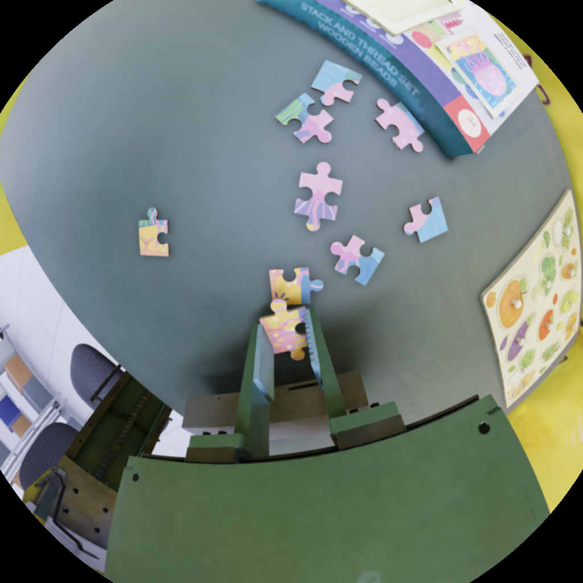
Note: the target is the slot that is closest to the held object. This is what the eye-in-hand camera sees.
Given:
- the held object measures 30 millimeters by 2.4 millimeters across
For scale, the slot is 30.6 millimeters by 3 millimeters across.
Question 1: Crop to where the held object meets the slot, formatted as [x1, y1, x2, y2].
[230, 280, 370, 420]
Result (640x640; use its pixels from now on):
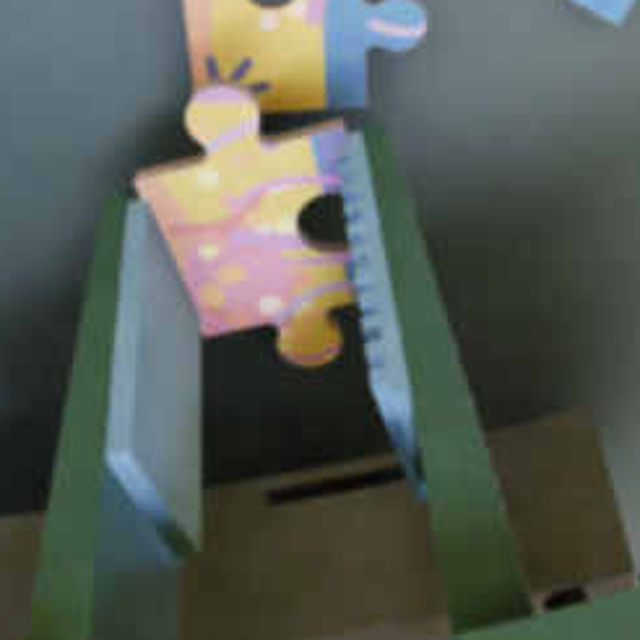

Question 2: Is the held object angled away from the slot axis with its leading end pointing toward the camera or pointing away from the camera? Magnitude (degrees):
Toward, 13°

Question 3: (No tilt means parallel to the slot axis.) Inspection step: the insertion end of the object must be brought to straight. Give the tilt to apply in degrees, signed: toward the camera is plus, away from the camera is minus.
-13°

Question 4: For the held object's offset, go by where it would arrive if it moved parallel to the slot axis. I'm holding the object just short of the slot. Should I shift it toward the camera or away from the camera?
I should shift it toward the camera.

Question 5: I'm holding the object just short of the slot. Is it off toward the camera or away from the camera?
It's off away from the camera.

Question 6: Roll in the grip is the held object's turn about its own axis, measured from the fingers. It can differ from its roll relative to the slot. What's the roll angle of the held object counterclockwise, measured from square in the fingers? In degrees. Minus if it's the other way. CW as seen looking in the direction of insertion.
-1
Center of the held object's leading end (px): (318, 360)
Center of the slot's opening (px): (353, 482)
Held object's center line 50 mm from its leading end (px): (214, 91)
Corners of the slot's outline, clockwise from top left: (264, 491), (441, 456), (444, 471), (265, 506)
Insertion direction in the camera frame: [0.26, 0.74, 0.62]
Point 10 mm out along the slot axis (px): (340, 455)
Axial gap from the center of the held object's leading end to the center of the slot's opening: 23.4 mm
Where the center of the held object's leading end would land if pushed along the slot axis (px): (350, 431)
